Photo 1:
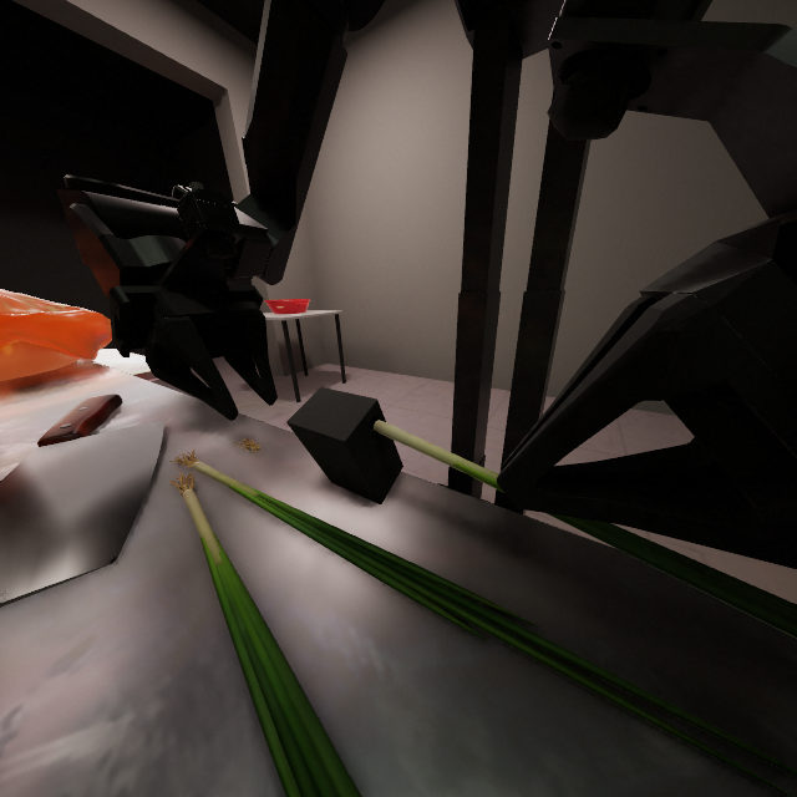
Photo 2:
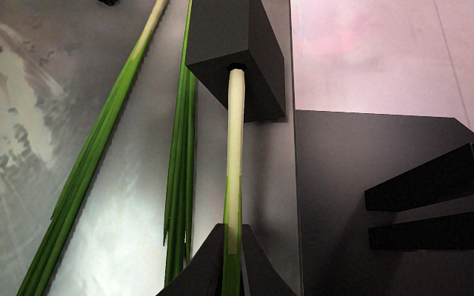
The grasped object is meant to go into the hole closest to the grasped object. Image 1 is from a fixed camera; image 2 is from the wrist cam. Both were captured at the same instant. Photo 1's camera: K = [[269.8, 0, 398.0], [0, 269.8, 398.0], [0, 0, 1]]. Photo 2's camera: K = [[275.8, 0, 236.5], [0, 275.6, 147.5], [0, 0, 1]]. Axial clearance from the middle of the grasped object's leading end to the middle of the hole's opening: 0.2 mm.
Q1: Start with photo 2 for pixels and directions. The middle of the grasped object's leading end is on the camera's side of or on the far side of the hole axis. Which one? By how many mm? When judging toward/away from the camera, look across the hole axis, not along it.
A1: 0 mm
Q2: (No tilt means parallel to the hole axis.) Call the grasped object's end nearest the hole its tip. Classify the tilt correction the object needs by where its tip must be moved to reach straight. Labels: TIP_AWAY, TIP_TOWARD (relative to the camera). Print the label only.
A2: TIP_AWAY
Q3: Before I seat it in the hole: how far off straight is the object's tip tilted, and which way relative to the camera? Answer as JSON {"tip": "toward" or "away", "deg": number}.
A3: {"tip": "toward", "deg": 11}
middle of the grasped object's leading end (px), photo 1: (374, 423)
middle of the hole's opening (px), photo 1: (374, 424)
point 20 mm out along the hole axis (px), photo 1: (406, 432)
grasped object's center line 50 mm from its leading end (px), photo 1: (463, 465)
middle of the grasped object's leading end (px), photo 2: (237, 69)
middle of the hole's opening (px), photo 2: (237, 68)
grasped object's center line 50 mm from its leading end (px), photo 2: (233, 184)
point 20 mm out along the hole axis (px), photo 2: (235, 109)
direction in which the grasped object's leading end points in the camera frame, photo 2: [0.03, -0.99, 0.17]
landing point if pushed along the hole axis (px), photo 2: (237, 68)
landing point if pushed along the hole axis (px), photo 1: (374, 423)
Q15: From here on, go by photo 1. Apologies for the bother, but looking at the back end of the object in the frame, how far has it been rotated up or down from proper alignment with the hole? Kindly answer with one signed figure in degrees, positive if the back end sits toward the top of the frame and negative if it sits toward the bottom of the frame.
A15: -9°
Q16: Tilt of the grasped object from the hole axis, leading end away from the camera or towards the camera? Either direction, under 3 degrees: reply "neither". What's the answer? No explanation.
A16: towards
